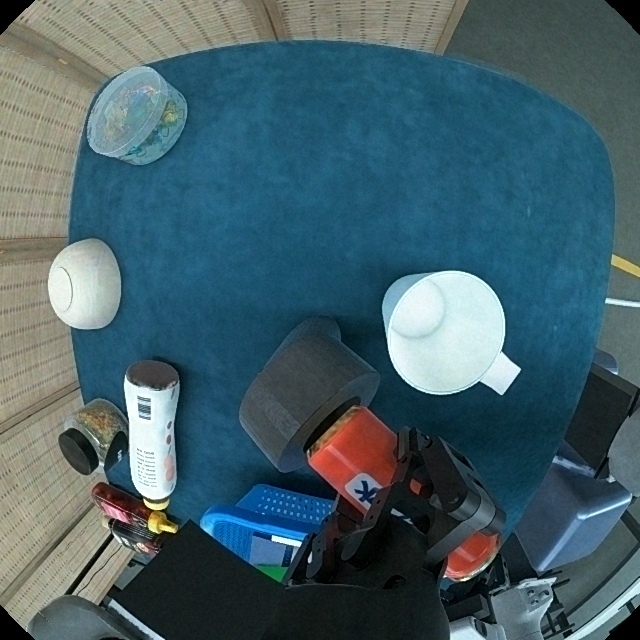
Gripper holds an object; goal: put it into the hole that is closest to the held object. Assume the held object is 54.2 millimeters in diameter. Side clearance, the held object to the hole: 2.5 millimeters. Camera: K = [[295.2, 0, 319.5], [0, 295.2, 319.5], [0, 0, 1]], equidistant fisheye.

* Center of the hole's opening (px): [333, 426]
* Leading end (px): [330, 428]
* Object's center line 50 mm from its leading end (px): [383, 477]
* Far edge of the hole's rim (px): [339, 432]
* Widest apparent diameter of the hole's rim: 79 px
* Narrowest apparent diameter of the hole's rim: 20 px
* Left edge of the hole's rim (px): [304, 453]
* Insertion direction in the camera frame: [-0.67, -0.54, 0.50]
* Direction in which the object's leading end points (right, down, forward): [-0.70, -0.64, 0.30]
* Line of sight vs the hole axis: 75°
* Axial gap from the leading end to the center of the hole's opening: 5 mm
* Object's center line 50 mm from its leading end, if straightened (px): [384, 479]
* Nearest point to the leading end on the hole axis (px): [337, 430]
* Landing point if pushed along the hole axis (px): [325, 423]
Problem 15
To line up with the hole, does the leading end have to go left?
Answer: No
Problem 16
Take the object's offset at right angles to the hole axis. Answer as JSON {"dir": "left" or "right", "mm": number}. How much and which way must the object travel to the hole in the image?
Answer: {"dir": "right", "mm": 3}
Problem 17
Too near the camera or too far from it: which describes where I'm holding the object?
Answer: Too near the camera.
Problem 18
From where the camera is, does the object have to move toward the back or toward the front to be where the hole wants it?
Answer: back
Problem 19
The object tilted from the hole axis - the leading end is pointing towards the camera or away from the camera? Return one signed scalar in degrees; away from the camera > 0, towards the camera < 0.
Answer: -13
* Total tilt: 13°
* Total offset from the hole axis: 20 mm
